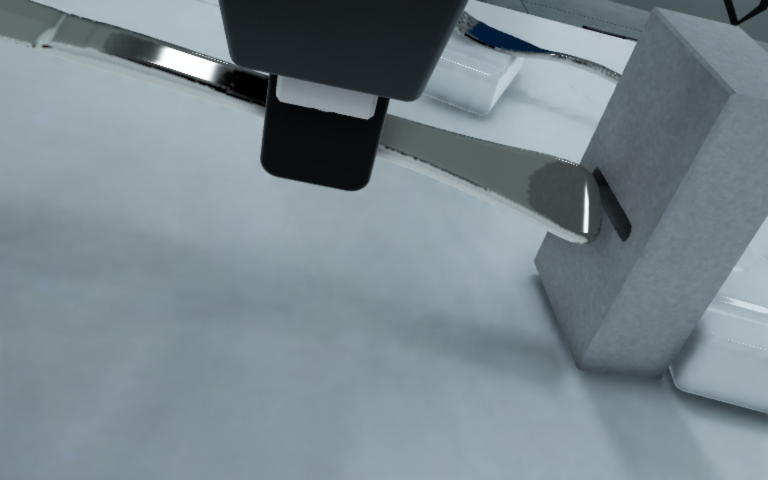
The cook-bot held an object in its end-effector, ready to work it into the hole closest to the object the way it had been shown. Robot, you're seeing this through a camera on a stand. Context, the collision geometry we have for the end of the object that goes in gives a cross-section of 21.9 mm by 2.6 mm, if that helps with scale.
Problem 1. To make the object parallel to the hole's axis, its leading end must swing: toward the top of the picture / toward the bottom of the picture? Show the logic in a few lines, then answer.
Leading end at (599, 210)
50 mm back along its center line: (375, 138)
If it were straight, that would be at (370, 171)
The difference has a component of 33.7 px toward the top of the picture
At about 5.09 px/mm, that's 33.7 / 5.09 = 6.6 mm
Its back end leans asin(6.6 / 50) = 8° that way, so its leading end points toward the bottom of the picture
Answer: Up
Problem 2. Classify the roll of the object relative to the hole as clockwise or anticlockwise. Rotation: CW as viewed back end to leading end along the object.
Clockwise
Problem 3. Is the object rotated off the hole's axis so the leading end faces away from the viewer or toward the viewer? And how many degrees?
Toward, 4°
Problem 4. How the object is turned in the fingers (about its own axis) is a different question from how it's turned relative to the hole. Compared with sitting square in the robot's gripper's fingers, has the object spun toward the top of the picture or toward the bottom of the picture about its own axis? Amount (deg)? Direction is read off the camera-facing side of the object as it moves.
Down, 5°
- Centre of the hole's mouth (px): (609, 203)
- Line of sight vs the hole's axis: 61°
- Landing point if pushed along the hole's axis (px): (611, 212)
